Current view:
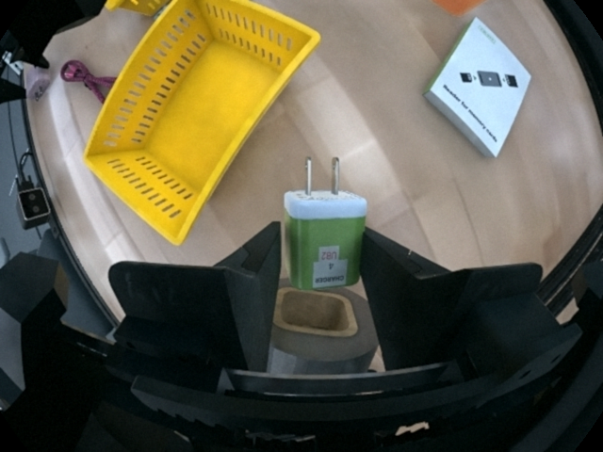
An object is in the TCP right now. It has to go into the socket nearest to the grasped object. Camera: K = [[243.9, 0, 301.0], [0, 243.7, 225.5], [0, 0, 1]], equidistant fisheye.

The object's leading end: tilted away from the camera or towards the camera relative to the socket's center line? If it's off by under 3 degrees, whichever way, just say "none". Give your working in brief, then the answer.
If it were straight, the object would be seen about 66° from end-on
It's seen about 62° from end-on
Its rear end leans 66 - 62 = 4° towards the camera, so its leading end points away from the camera
Answer: Away
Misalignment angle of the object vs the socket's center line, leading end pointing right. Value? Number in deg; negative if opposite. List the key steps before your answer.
Leading end at (320, 274)
50 mm back along its center line: (323, 170)
If it were straight, that would be at (340, 172)
The difference has a component of 16.6 px left
At about 2.26 px/mm, that's 16.6 / 2.26 = 7.3 mm
Its rear end leans asin(7.3 / 50) = 8° that way, so its leading end points right
Answer: 8
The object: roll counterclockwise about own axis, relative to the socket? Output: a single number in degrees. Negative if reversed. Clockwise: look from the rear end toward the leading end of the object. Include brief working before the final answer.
Across its leading end, its midline runs from (288, 277) to (351, 271)
Matched to the socket, that would run from (288, 274) to (353, 274)
So it's rolled about 13° counterclockwise
Answer: 13
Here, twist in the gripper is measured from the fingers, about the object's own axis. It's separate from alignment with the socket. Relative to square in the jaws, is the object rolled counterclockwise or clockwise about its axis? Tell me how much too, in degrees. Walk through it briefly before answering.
Across its leading end, its midline runs from (288, 277) to (351, 271)
Square in the fingers, that would run from (288, 274) to (352, 274)
So it's rolled about 12° counterclockwise
Answer: Counterclockwise, 12 degrees
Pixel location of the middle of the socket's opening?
(314, 309)
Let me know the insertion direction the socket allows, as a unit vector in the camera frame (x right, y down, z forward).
[-0.16, 0.96, 0.23]
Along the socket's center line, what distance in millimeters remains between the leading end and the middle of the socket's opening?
20.6 mm
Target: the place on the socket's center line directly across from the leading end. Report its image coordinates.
(322, 274)
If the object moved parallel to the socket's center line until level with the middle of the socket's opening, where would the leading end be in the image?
(313, 309)
